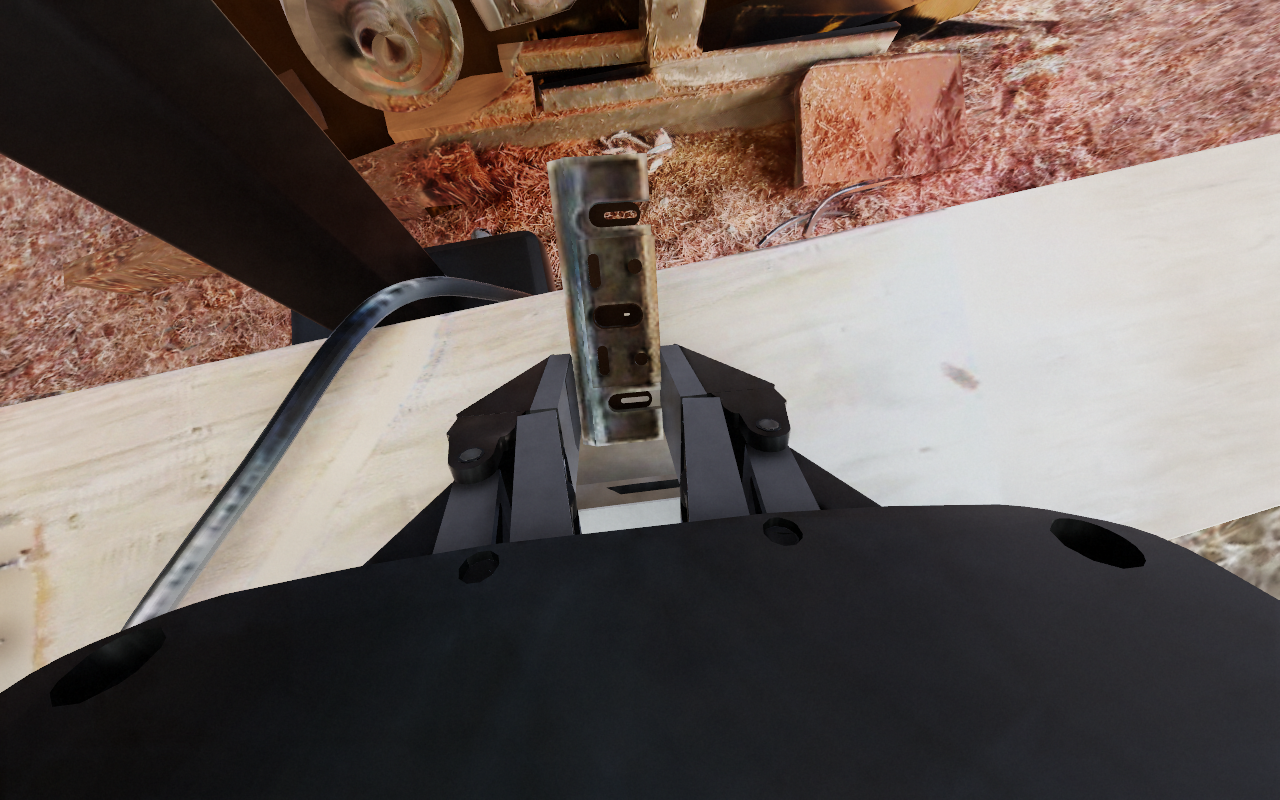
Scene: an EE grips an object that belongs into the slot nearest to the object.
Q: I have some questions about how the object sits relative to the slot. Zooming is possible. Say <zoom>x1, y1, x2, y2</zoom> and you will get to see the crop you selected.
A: <zoom>390, 40, 870, 520</zoom>
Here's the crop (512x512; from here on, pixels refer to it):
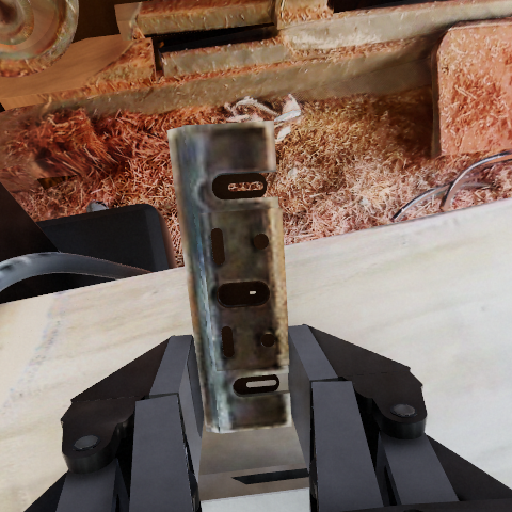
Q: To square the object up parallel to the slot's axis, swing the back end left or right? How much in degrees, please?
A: Left, 1 degree
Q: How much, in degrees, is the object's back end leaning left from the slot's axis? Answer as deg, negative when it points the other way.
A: -1
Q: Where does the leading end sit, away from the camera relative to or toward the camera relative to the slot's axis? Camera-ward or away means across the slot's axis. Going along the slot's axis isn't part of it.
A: Away
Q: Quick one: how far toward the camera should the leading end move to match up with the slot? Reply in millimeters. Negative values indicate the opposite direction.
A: +1.9
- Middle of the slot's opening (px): (276, 476)
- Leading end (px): (249, 428)
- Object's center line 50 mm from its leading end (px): (233, 259)
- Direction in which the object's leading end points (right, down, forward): [0.07, 0.95, 0.31]
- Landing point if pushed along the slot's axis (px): (253, 475)
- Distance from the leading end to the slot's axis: 7.4 mm
